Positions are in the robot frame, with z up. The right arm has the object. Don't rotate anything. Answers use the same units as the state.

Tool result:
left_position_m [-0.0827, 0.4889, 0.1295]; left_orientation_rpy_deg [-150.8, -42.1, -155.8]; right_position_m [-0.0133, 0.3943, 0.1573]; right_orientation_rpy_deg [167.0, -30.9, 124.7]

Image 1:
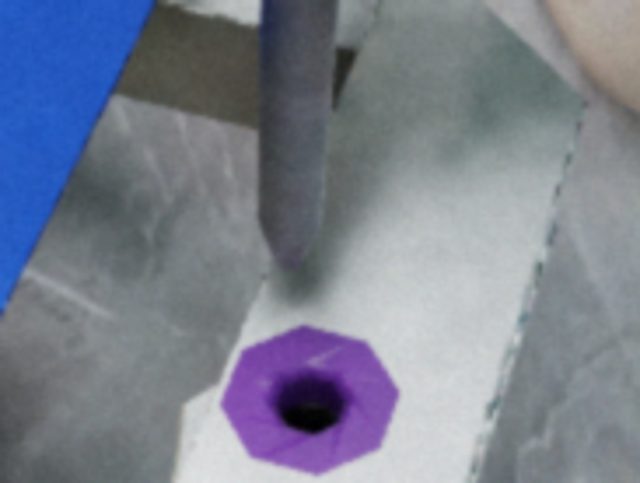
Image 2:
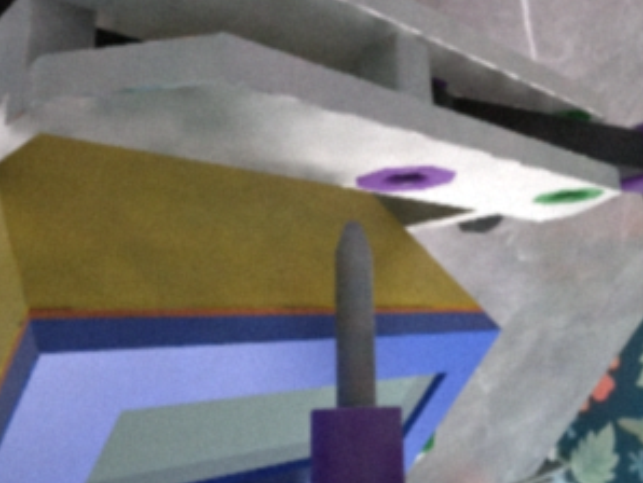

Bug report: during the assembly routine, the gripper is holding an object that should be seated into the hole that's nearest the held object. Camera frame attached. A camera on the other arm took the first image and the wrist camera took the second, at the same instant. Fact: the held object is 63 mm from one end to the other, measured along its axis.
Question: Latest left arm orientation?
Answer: [-150.8, -42.1, -155.8]
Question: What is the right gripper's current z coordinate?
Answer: 0.1573 m
